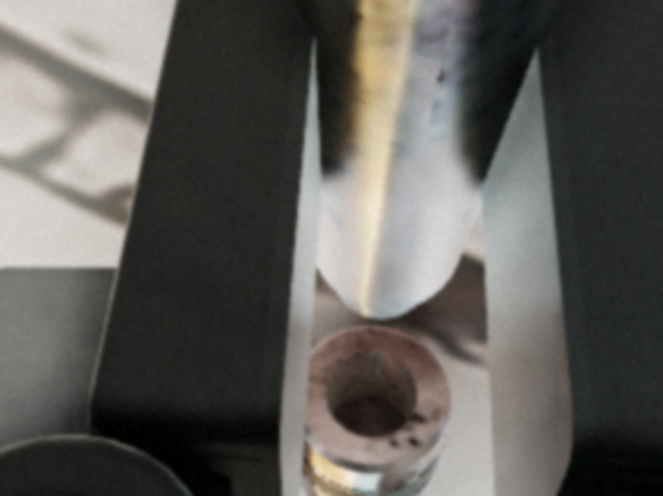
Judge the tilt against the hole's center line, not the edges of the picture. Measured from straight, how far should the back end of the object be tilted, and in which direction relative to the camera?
17°, away from the camera
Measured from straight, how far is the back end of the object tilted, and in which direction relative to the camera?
17°, toward the camera
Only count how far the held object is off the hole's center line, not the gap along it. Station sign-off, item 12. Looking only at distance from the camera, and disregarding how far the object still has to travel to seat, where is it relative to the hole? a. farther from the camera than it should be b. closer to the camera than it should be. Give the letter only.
b
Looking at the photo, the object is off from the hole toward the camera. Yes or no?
Yes
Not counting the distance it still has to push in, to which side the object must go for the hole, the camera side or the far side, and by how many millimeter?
To the far side, 1.5 mm.
